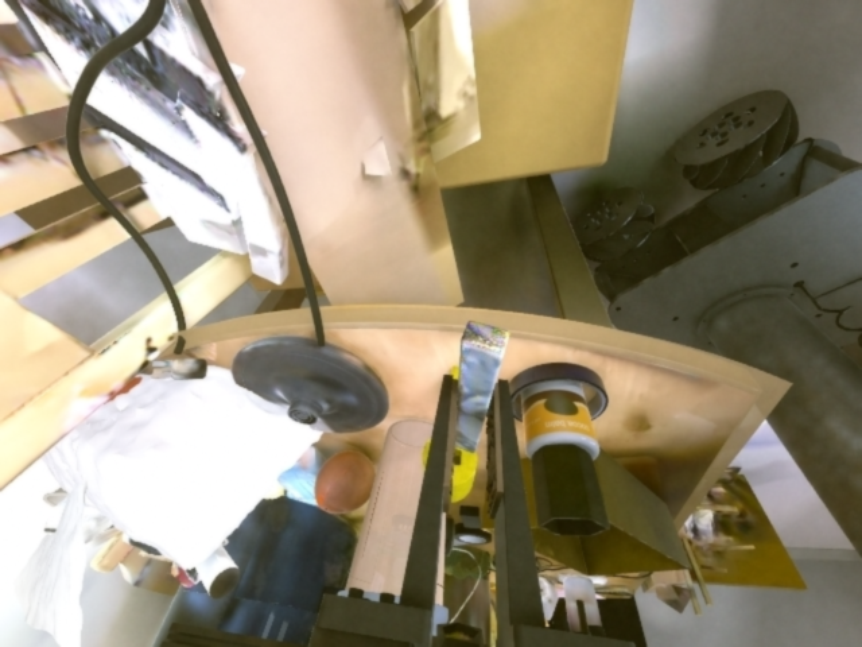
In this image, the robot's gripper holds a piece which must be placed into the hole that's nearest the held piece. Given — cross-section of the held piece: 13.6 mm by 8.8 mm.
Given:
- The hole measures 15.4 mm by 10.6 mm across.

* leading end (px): x=465, y=443
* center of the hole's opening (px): x=449, y=456
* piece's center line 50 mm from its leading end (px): x=471, y=413
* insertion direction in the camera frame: [0.01, 0.72, 0.70]
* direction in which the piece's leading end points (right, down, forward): [0.04, 0.58, 0.81]
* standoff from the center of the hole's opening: 2.93 cm
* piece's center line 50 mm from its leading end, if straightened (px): x=472, y=397
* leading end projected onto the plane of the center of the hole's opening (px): x=462, y=463

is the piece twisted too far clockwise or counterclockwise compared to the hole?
clockwise

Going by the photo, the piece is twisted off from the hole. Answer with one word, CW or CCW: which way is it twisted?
CW

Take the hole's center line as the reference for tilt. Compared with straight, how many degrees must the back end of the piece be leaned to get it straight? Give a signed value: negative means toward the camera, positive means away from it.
+10°

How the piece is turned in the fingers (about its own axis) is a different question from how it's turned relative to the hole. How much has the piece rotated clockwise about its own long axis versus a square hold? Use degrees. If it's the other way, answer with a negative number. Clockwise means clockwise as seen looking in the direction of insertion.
15

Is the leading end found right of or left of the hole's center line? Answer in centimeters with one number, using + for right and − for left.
0.90

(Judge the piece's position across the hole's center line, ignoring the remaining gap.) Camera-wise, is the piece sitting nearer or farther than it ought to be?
nearer

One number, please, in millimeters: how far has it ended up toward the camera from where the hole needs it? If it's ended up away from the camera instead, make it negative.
+3.2 mm
